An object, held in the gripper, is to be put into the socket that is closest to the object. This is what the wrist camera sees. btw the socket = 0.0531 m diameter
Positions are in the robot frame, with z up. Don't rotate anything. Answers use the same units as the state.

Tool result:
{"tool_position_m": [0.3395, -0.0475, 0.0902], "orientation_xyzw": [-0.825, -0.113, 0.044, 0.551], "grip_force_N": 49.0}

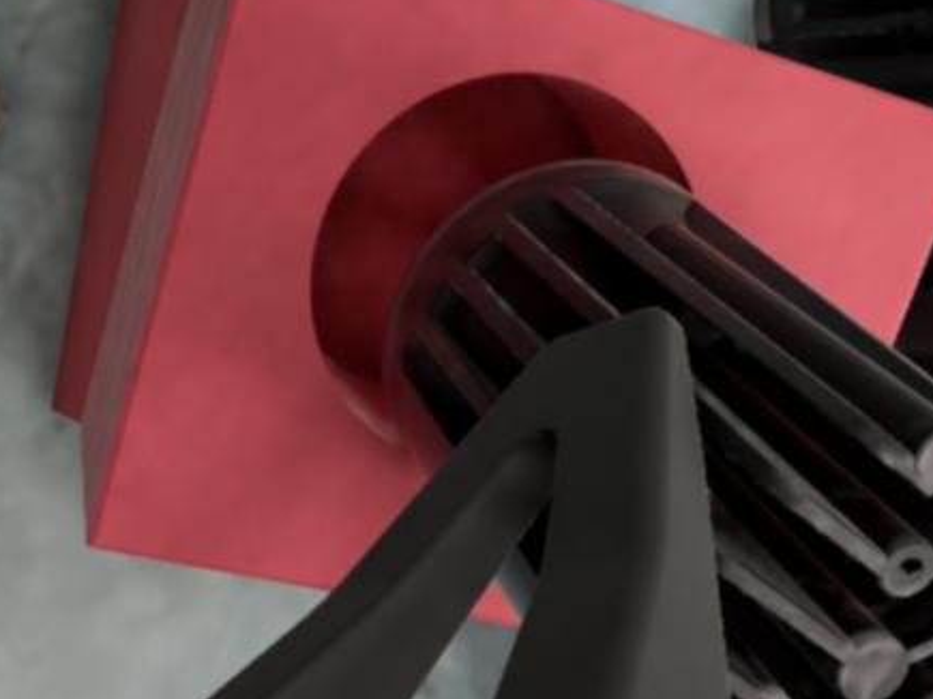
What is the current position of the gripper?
[0.3395, -0.0475, 0.0902]
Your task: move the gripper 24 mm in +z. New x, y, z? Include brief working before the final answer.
Now at [0.3395, -0.0475, 0.0902]
Move by [0.0000, 0.0000, 0.0240]
x: 0.3395 + 0.0000 = 0.3395
y: -0.0475 + 0.0000 = -0.0475
z: 0.0902 + 0.0240 = 0.1142
So: [0.3395, -0.0475, 0.1142]
